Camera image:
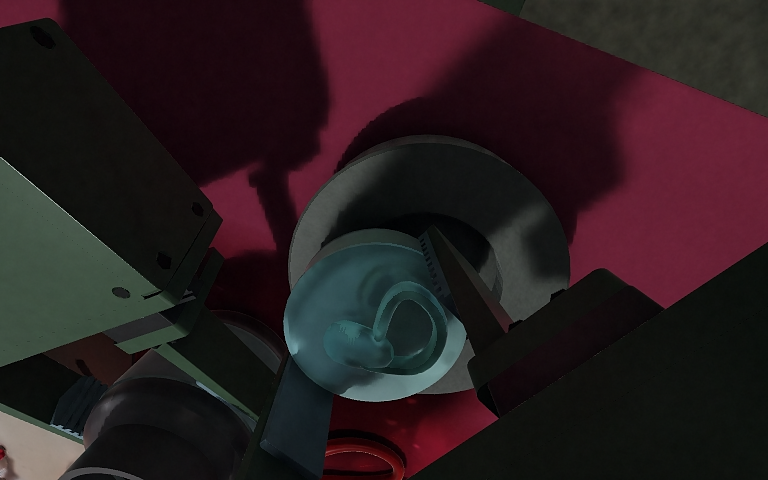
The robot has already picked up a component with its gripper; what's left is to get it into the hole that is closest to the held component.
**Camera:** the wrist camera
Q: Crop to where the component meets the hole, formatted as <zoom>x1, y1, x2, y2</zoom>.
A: <zoom>160, 70, 550, 460</zoom>
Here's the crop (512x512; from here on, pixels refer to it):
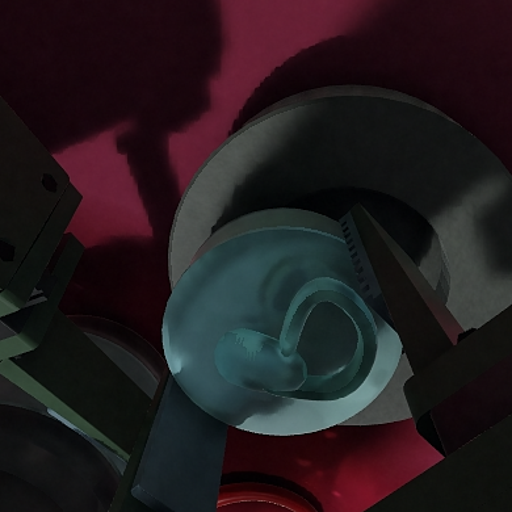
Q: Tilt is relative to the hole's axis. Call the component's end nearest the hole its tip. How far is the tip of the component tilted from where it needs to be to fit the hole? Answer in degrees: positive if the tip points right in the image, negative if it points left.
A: -7°
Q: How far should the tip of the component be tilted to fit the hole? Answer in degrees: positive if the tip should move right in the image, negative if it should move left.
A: +7°
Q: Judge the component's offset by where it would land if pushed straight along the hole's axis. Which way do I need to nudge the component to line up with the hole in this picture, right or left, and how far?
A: Right, 19.4 mm
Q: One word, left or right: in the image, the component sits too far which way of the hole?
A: left
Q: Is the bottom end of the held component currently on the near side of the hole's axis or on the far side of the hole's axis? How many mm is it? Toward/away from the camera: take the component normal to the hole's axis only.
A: Far side, 5.3 mm
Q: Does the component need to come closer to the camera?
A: Yes.
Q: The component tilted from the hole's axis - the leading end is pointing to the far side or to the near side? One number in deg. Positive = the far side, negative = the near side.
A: 1
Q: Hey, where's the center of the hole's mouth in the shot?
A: (345, 283)
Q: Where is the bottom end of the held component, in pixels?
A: (283, 301)
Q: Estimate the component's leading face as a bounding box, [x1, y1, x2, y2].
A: [183, 206, 382, 382]
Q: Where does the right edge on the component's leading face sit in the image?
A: (381, 307)
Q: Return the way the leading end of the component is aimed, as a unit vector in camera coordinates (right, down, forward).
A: [-0.02, -0.35, 0.94]
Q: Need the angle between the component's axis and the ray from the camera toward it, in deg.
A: 30°
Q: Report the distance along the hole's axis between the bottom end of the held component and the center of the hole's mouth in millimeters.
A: 6.9 mm
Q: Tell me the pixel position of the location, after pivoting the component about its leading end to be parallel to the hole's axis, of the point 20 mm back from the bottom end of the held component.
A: (275, 337)
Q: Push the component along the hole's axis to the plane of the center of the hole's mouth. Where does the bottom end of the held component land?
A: (286, 290)
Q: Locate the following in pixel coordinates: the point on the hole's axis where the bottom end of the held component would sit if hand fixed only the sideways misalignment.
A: (346, 294)
